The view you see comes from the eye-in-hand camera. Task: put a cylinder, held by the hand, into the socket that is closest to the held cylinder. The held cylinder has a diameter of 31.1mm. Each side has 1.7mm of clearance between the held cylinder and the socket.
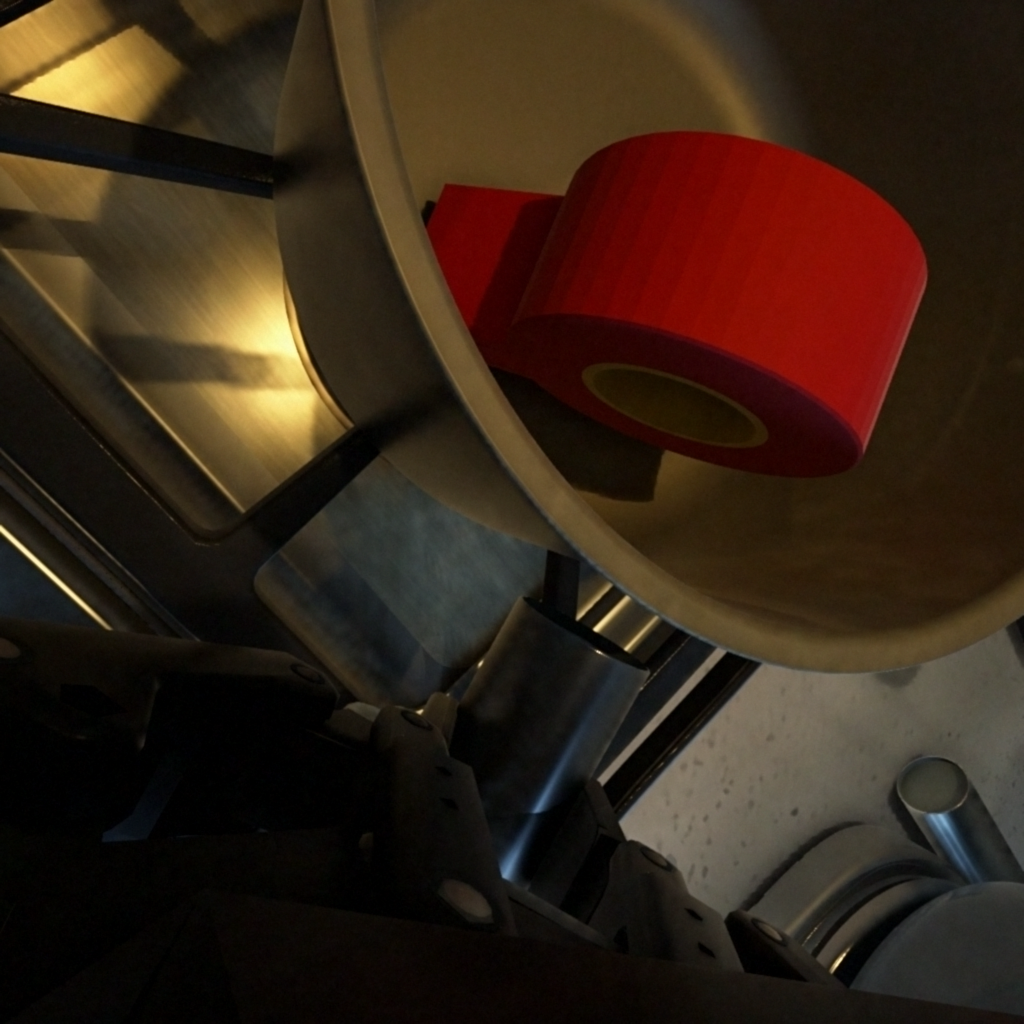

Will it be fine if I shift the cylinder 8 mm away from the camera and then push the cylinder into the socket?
Not yet. That move goes the wrong way. Swing the cylinder's tail end 8° right and 4° toward the camera, pivoting on its leading end. Move the cylinder 8 mm toward the camera. Then guide it straight in.
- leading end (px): (584, 632)
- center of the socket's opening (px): (671, 408)
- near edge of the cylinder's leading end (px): (580, 640)
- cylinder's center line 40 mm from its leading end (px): (491, 798)
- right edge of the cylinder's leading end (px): (650, 670)
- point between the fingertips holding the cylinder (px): (495, 777)
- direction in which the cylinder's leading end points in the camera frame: [0.49, -0.87, -0.01]
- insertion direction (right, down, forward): [0.38, -0.92, 0.08]
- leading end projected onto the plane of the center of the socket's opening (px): (668, 418)
